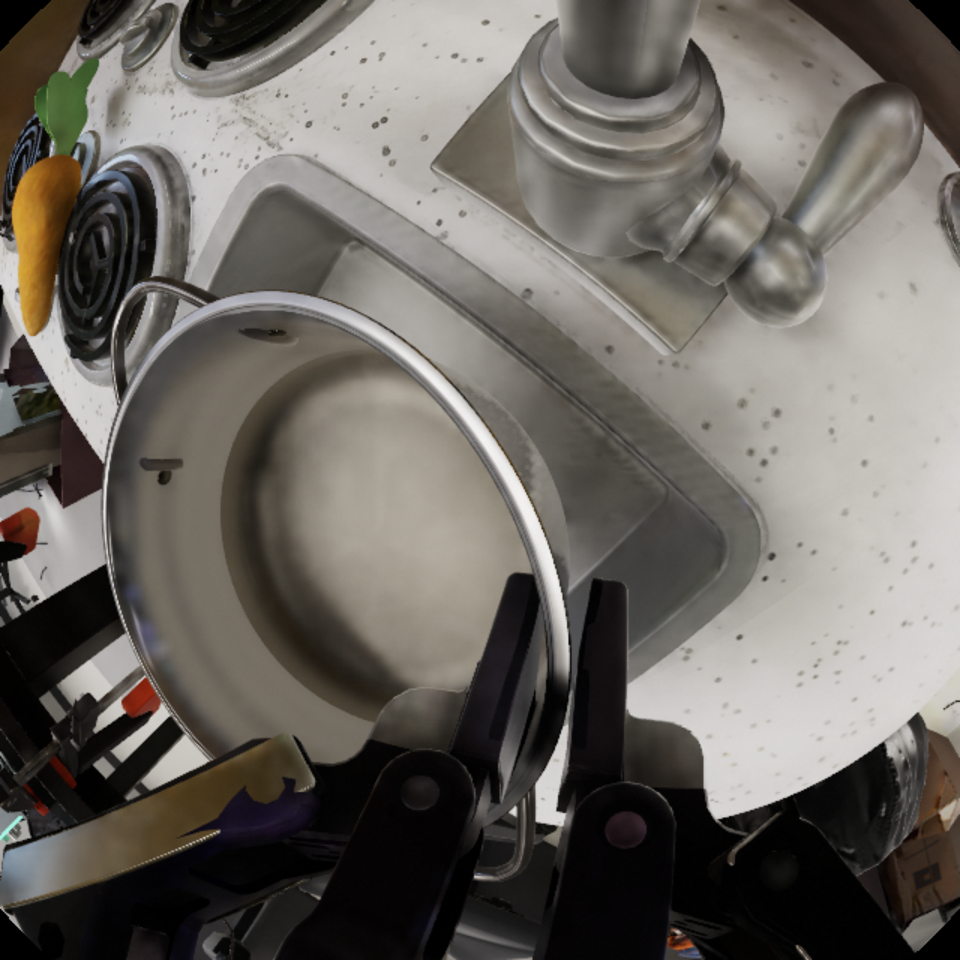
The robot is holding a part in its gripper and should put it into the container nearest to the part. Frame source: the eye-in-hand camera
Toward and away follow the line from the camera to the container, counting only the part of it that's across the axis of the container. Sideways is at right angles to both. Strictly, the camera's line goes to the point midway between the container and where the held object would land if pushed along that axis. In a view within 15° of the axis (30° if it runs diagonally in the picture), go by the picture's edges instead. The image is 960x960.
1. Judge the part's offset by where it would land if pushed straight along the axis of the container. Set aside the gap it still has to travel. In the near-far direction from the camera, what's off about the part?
It's too near the camera.
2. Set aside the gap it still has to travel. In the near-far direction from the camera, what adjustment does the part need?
Move it farther from the camera.
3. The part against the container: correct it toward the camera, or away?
away
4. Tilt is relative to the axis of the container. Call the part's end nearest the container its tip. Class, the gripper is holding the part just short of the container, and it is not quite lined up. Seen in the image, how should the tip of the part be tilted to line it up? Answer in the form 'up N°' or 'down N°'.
up 9°
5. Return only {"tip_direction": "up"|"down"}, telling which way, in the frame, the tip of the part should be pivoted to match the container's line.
{"tip_direction": "up"}
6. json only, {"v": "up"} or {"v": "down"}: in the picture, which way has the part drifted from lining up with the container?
{"v": "down"}
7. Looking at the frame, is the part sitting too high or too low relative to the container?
Too low
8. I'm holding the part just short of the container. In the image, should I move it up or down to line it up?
up
